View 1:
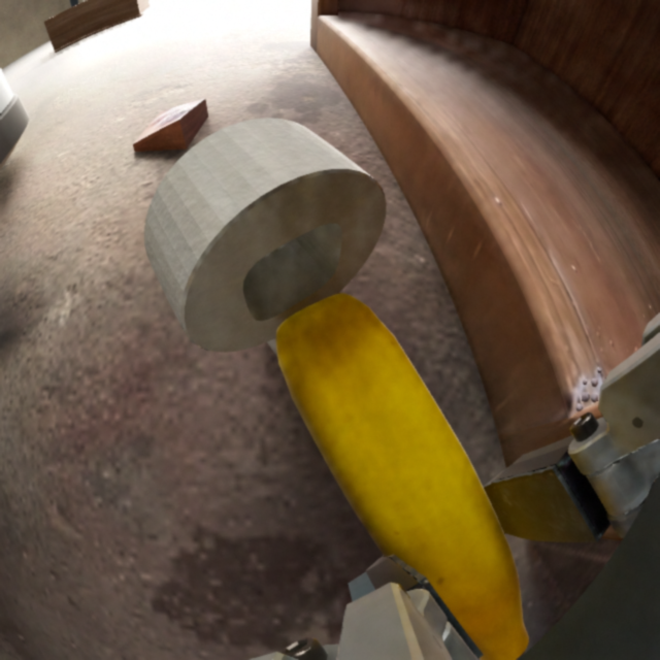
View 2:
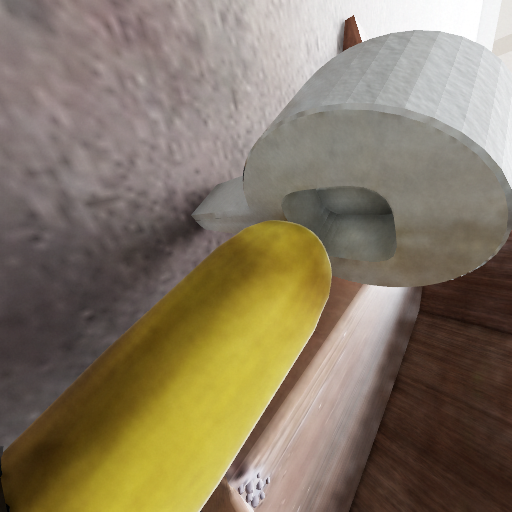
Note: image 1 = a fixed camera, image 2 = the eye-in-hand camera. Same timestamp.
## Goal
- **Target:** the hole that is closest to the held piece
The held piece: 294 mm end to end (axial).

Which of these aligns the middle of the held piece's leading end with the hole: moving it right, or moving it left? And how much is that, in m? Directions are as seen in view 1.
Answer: 0.0040 m right
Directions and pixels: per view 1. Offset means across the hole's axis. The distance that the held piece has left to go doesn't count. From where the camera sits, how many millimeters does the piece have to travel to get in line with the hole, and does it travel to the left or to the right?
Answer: 4.0 mm, to the right
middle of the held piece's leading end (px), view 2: (298, 246)
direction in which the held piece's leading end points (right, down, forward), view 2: [0.64, -0.70, 0.31]
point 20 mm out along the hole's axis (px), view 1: (340, 329)
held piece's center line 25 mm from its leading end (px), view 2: (246, 307)
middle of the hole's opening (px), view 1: (295, 275)
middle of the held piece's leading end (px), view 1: (309, 315)
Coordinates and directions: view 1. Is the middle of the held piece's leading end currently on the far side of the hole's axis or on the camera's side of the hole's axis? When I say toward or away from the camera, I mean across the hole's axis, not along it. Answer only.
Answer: far side
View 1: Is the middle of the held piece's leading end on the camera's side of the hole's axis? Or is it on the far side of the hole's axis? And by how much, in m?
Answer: 0.0068 m to the far side
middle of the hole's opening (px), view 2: (333, 229)
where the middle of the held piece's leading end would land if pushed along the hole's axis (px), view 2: (309, 224)
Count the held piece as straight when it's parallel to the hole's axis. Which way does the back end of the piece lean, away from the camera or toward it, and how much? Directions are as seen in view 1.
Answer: Away from the camera, 4 degrees.
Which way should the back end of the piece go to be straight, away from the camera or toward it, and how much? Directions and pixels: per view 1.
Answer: Toward the camera, 4 degrees.
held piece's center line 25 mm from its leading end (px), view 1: (353, 392)
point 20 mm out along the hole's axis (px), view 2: (306, 283)
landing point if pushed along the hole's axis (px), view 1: (291, 292)
